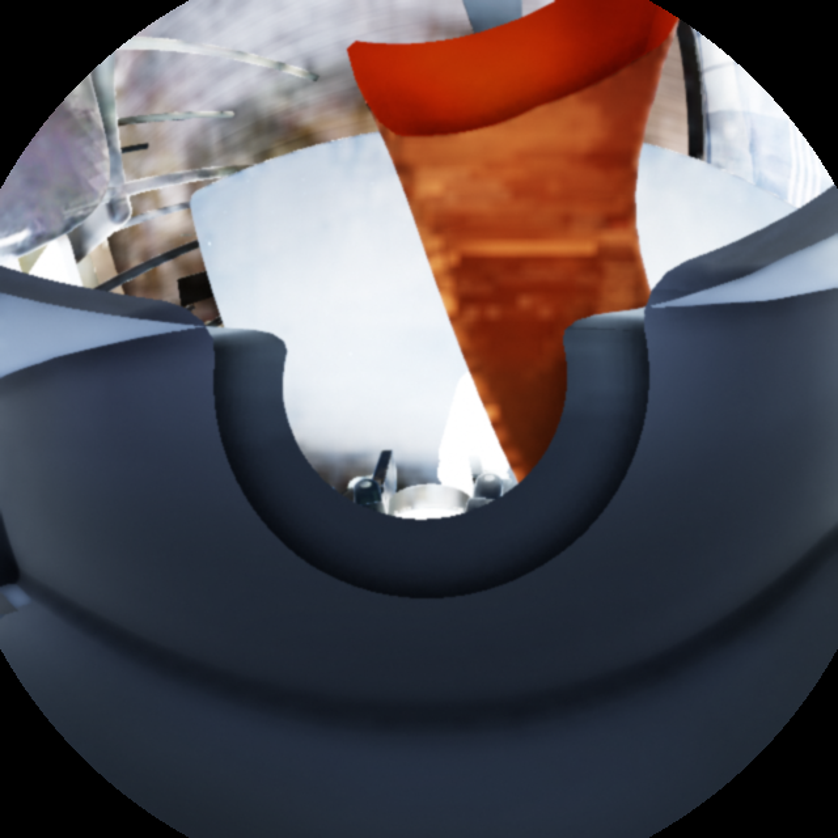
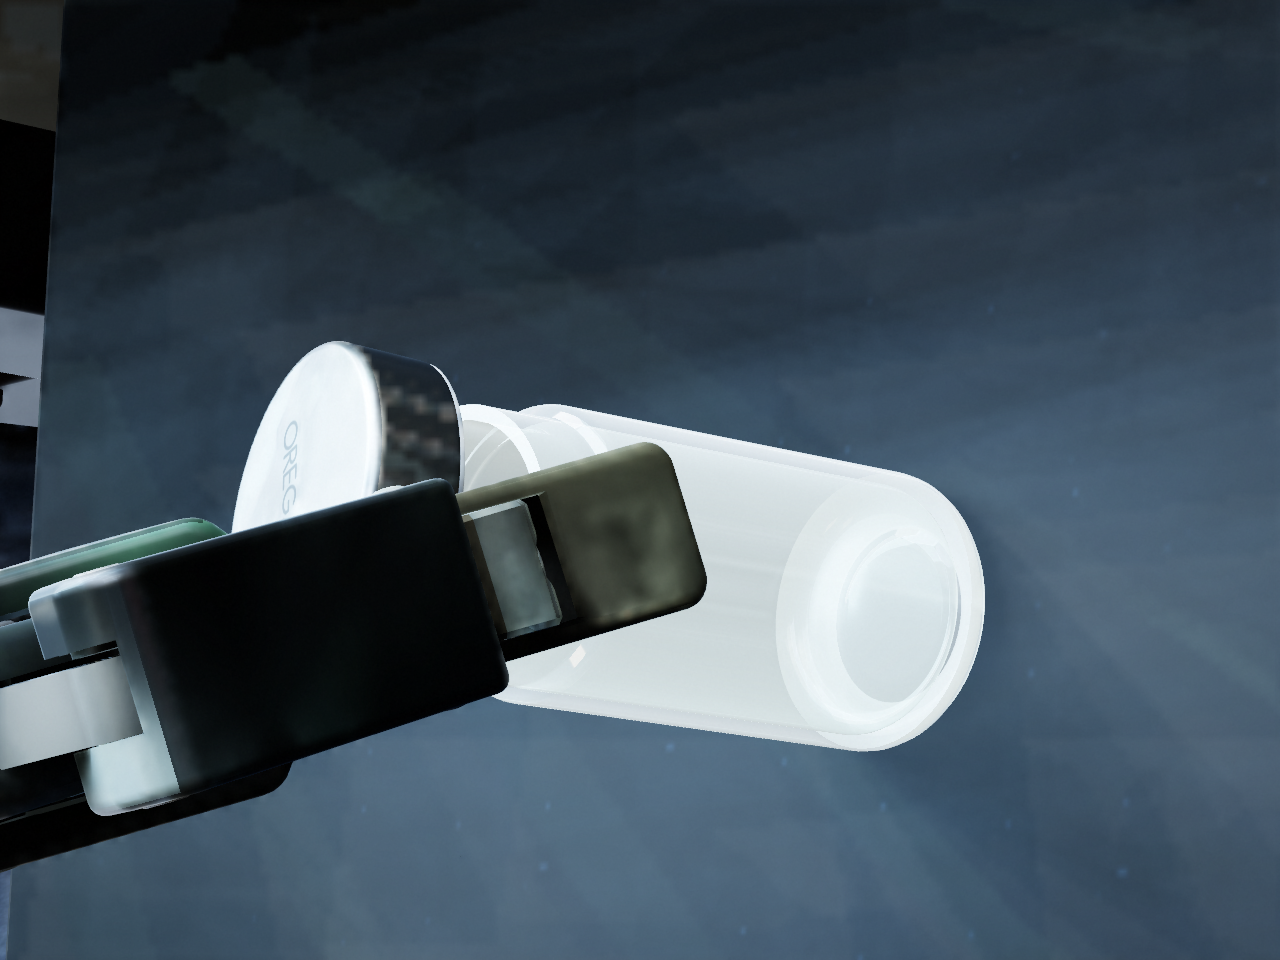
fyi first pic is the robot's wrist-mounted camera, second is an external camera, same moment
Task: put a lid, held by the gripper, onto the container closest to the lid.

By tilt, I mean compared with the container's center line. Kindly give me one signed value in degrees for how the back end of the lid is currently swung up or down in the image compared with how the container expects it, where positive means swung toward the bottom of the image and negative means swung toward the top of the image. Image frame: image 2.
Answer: -3°
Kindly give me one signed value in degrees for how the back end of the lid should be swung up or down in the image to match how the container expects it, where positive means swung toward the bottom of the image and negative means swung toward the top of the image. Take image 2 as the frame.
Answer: +3°
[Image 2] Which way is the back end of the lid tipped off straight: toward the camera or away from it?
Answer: The back end is tipped away from the camera.
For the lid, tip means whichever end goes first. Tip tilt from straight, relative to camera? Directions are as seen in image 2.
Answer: 15° toward the camera.
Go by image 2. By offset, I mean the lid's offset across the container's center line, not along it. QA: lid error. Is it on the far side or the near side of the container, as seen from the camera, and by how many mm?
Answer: Near side, 17.3 mm
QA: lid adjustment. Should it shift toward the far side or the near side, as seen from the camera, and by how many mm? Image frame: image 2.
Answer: Far side, 17.3 mm
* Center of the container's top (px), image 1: [471, 477]
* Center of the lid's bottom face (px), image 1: [430, 507]
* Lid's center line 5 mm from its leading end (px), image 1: [430, 515]
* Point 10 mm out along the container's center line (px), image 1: [468, 491]
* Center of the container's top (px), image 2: [455, 540]
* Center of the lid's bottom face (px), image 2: [389, 523]
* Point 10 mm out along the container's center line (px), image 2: [400, 531]
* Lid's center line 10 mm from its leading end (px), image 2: [321, 508]
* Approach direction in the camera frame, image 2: [0.74, 0.13, 0.66]
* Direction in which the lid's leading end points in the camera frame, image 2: [0.87, 0.21, 0.45]
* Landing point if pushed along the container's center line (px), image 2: [535, 548]
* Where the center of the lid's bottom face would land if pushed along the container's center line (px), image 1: [440, 470]
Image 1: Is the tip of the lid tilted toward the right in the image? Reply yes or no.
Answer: no
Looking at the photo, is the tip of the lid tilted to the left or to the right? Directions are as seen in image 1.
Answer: To the left.
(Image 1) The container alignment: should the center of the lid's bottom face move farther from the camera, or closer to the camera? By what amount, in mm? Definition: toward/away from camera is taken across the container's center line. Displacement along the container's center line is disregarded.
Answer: 0.2 mm farther
